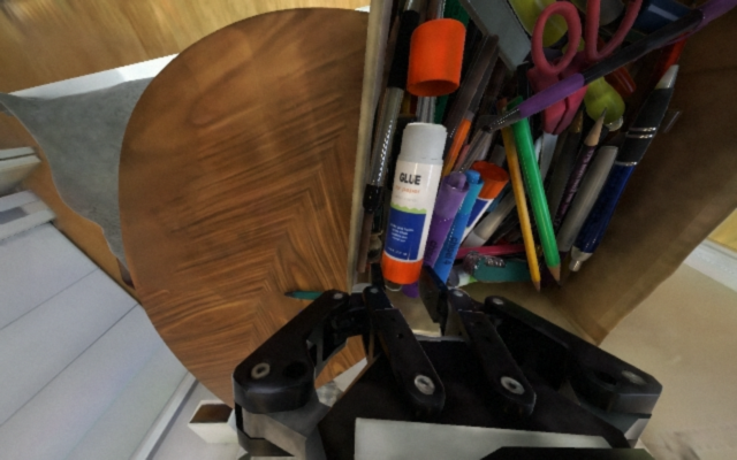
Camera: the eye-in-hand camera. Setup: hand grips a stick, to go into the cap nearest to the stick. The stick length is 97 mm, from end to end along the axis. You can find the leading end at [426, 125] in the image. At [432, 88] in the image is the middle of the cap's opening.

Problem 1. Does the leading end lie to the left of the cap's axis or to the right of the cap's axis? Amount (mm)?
left, 1.6 mm
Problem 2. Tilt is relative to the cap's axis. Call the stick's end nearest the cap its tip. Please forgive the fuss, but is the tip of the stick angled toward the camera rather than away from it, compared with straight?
Yes
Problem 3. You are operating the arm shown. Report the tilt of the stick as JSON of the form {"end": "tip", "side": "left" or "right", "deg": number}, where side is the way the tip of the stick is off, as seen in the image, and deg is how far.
{"end": "tip", "side": "right", "deg": 5}
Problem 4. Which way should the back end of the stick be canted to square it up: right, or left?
It should be canted right.
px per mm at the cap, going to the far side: 0.7
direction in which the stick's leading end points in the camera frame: [0.10, -0.94, -0.32]
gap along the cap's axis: 19.0 mm
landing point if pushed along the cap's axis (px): [429, 87]
